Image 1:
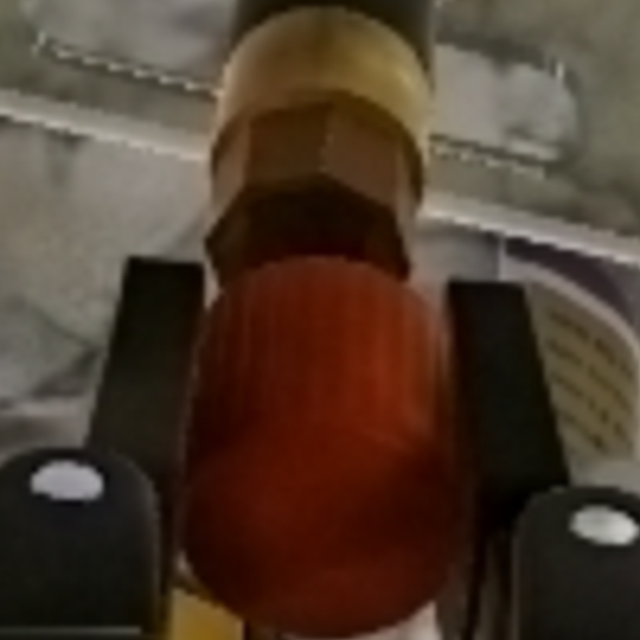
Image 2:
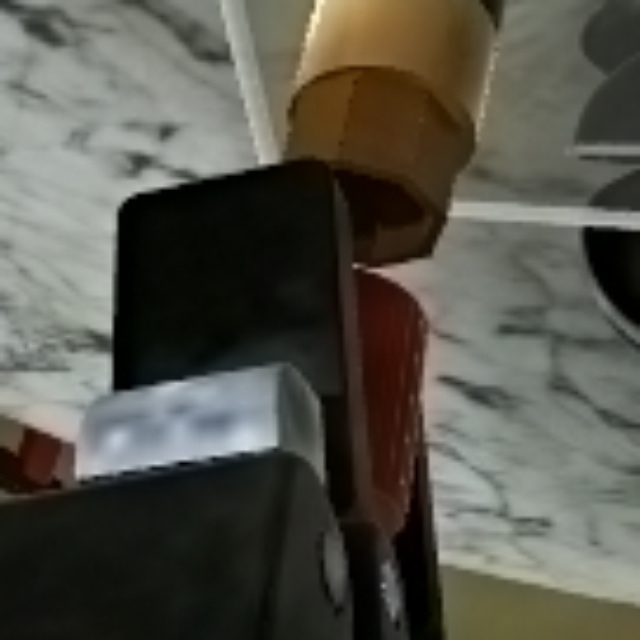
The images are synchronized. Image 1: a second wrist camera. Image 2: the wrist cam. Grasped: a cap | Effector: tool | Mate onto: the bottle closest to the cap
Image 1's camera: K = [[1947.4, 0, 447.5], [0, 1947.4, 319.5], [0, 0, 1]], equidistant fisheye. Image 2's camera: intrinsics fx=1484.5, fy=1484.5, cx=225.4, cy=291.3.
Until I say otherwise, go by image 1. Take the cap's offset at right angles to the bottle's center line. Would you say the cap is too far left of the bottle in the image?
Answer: No

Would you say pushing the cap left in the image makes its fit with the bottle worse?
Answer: No

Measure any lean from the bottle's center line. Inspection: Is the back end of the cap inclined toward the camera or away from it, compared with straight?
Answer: The back end is inclined 8° toward the camera.

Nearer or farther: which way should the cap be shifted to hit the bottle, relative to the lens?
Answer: Nearer

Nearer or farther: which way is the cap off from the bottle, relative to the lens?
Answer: Farther
